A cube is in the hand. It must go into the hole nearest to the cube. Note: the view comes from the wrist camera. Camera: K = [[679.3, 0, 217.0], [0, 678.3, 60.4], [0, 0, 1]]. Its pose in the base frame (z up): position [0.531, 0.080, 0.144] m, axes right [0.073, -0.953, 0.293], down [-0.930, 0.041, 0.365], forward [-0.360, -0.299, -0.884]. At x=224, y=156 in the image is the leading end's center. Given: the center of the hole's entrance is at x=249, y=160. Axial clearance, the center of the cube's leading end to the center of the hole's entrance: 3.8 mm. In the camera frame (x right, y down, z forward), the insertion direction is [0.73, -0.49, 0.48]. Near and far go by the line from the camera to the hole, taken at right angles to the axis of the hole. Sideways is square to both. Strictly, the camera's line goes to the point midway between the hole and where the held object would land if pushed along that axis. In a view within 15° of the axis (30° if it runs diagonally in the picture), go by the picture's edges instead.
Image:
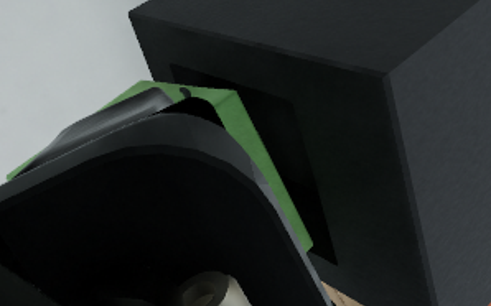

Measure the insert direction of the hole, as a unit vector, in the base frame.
[0.33, -0.86, -0.38]
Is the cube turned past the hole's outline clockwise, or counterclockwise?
counterclockwise
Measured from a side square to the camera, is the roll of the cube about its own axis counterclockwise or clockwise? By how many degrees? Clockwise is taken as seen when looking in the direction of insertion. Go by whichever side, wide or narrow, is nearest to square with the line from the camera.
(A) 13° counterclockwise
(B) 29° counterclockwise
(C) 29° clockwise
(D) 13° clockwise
C
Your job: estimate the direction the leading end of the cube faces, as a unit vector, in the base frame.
[0.39, -0.83, -0.40]
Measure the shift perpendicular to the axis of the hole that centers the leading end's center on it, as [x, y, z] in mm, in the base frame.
[-2.2, -1.8, 2.2]
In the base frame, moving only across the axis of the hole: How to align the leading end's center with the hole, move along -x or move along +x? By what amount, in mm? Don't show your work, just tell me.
2.2 mm -x
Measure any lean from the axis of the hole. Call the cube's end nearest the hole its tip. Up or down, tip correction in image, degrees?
Down 4°
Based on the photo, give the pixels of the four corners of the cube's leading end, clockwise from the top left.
x=141, y=77, x=237, y=87, x=318, y=245, x=214, y=206
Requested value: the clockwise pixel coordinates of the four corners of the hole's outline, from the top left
x=166, y=61, x=291, y=101, x=340, y=268, x=219, y=202
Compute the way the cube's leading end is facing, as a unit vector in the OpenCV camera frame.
[0.70, -0.54, 0.46]
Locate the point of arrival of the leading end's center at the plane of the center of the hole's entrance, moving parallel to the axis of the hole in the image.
x=238, y=145
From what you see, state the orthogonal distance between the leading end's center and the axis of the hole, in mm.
3.6
